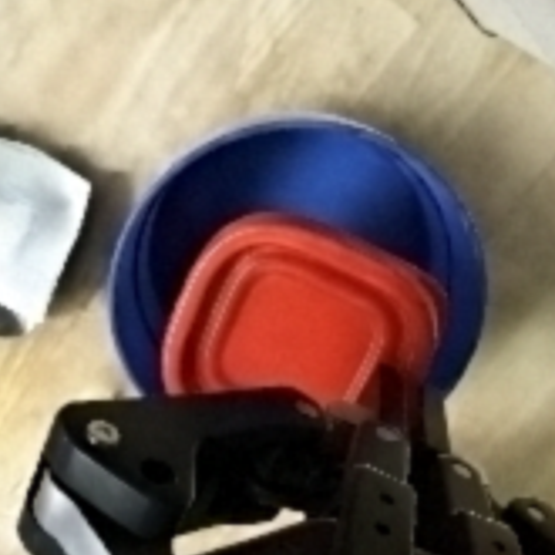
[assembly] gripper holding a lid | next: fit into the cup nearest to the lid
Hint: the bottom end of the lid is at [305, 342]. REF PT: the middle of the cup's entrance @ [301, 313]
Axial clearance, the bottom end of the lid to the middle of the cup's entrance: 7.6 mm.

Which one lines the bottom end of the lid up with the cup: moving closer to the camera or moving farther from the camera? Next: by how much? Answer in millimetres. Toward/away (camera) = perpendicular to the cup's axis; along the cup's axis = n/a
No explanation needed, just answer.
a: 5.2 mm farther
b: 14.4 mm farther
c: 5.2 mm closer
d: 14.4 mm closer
c
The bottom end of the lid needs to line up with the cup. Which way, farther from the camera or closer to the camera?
Closer
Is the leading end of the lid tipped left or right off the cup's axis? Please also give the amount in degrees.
10° right
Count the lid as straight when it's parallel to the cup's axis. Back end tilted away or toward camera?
toward
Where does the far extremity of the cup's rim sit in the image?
[330, 461]
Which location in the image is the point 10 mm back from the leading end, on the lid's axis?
[300, 356]
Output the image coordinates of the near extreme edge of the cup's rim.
[268, 130]
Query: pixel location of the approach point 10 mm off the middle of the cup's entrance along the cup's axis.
[304, 328]
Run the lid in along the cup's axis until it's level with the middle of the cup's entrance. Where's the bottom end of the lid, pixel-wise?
[302, 330]
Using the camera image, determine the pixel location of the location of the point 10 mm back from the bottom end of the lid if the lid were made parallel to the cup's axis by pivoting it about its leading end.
[308, 359]
